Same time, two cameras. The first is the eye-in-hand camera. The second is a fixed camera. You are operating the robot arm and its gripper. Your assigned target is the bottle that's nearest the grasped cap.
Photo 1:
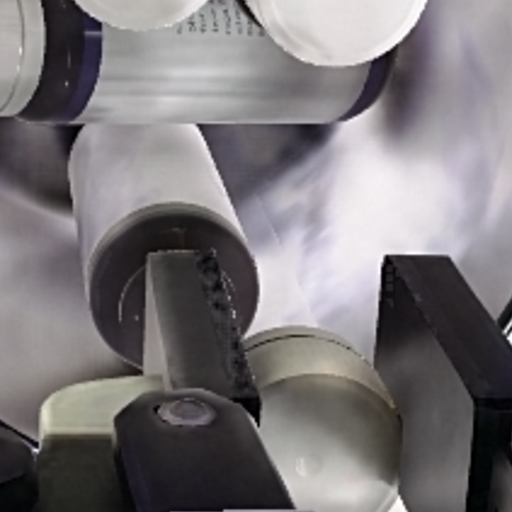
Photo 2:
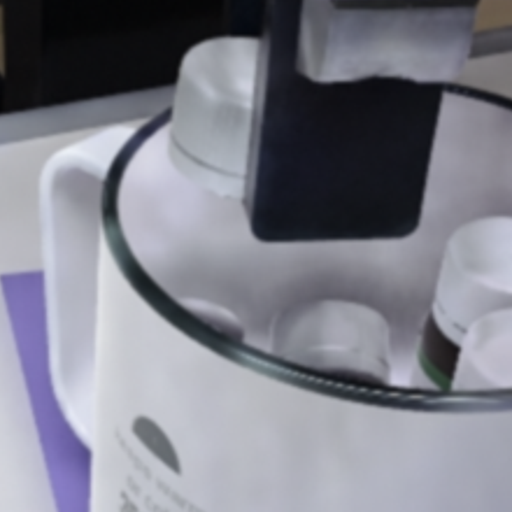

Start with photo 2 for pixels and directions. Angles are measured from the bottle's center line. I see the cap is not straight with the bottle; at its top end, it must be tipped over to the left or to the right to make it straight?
It must be tipped to the left.

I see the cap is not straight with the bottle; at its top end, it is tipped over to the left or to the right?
It is tipped to the right.

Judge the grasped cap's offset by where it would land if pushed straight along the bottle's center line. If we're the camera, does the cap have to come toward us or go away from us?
away from us

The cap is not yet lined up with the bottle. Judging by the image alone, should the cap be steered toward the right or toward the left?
Toward the left

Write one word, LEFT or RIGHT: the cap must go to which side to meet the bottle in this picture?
LEFT

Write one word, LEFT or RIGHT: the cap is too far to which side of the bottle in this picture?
RIGHT
